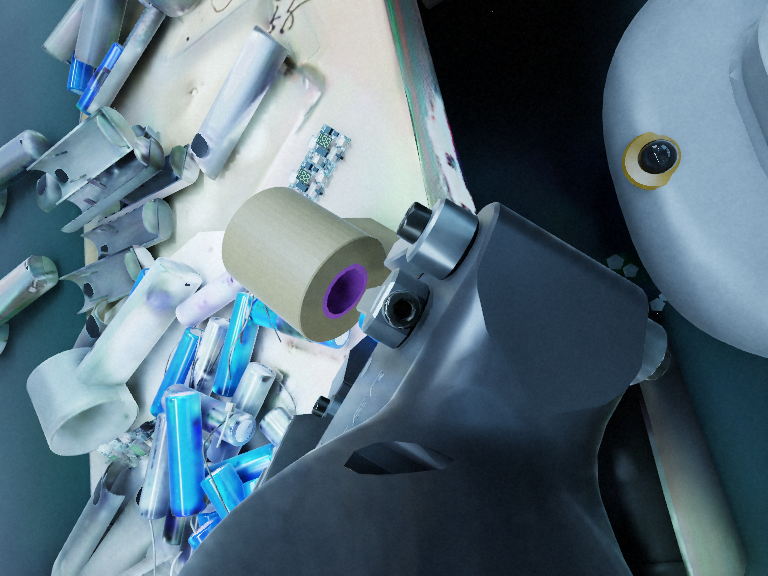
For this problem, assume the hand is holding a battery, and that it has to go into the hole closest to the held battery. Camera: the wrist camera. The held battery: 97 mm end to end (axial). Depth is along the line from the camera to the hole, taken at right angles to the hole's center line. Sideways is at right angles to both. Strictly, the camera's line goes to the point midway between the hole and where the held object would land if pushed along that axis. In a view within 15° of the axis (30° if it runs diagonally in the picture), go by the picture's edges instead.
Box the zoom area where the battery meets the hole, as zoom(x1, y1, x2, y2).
zoom(300, 250, 400, 350)
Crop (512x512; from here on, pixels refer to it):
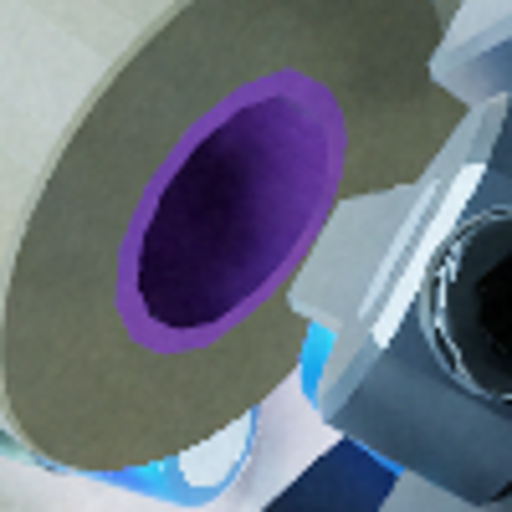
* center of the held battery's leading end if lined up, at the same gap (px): (386, 318)
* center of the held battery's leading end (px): (375, 304)
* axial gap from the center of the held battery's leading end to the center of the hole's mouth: 16.2 mm
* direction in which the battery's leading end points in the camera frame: [-0.74, -0.53, 0.42]
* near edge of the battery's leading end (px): (332, 274)
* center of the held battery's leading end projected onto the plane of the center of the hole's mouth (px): (225, 199)

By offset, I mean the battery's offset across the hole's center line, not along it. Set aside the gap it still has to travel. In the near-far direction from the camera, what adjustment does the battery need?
Move it farther from the camera.
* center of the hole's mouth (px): (238, 213)
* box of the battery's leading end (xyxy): [291, 202, 455, 404]
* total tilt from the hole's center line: 4 degrees
